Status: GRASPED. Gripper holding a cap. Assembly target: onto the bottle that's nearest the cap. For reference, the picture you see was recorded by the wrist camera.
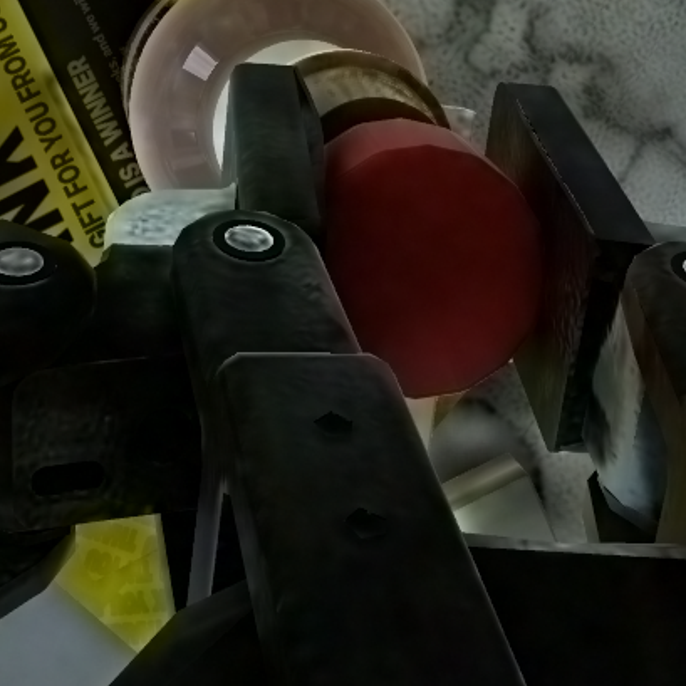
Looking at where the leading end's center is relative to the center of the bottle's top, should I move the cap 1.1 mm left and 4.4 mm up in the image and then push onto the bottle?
Not yet. Swing the cap's back end 6.3 degrees up in the image, pivoting on its leading end. Then make that move, and push it straight on.

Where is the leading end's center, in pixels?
[394, 232]

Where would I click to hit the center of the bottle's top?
[374, 182]

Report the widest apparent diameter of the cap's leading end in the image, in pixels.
229

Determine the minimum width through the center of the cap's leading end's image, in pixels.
221

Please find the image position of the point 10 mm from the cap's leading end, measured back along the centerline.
[413, 260]

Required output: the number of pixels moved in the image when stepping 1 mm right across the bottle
9.3

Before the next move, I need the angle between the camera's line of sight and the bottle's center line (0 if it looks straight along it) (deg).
12.7

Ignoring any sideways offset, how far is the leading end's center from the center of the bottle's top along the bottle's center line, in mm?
Unclear when looking along the axis: probably 0 to 15 mm. A look from the side would settle it.

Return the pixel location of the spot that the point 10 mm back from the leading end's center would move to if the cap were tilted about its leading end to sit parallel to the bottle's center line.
[415, 248]

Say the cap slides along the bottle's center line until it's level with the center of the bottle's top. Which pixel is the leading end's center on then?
[385, 224]
